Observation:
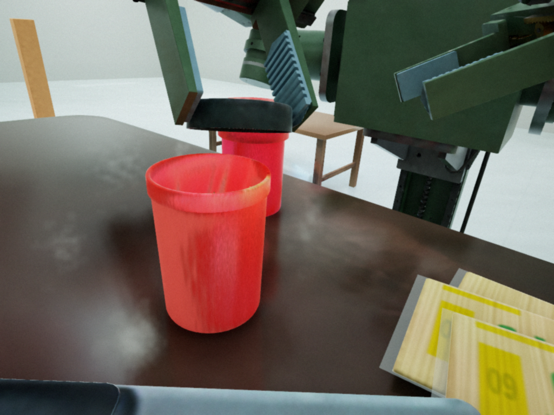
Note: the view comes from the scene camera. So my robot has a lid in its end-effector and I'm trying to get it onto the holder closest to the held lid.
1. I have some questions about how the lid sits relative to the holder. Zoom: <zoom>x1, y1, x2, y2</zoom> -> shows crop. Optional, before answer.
<zoom>80, 0, 380, 300</zoom>
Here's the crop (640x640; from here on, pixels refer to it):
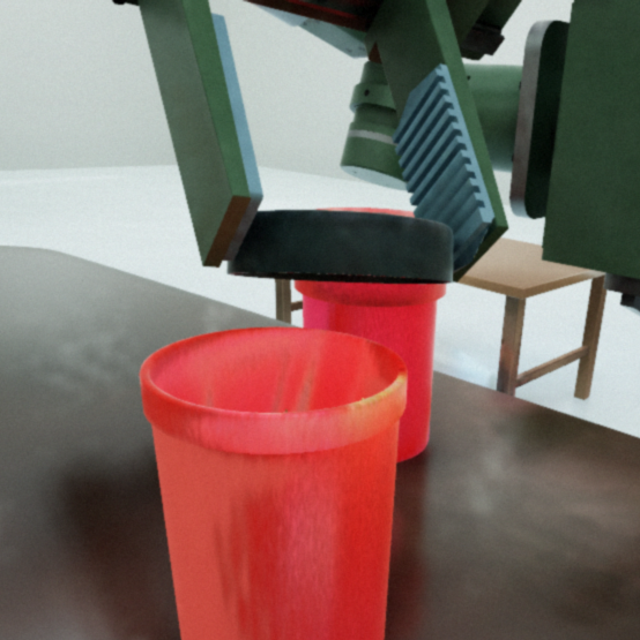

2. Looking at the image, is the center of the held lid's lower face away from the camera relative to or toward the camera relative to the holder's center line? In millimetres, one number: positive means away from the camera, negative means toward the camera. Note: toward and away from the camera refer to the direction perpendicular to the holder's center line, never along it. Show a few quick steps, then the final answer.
Lower end at (341, 278), holder at (277, 364)
Gap along the axis ≈ 8.4 mm
Pushed straight on, it lands at (341, 313)
Its miss has a component of 50.7 px away from the camera
Scale that way ≈ 1.39 px/mm
Offset = 50.7 / 1.39 = 36.5 mm
Answer: +36.5

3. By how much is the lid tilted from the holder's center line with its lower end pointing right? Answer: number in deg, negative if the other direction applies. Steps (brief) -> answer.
Lower end at (341, 278)
10 mm back along its center line: (342, 235)
If it were straight, that would be at (342, 235)
The difference has a component of 0.7 px right
At about 4.34 px/mm, that's 0.7 / 4.34 = 0.2 mm
Its top leans asin(0.2 / 10) = 1° that way, so its lower end points left
Answer: -1

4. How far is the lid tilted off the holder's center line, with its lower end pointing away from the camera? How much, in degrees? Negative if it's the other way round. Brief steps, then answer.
If it were straight, the lid would be seen about 77° from end-on
It's seen about 92° from end-on
Its top leans 92 - 77 = 15° away from the camera, so its lower end points toward the camera
Answer: -15
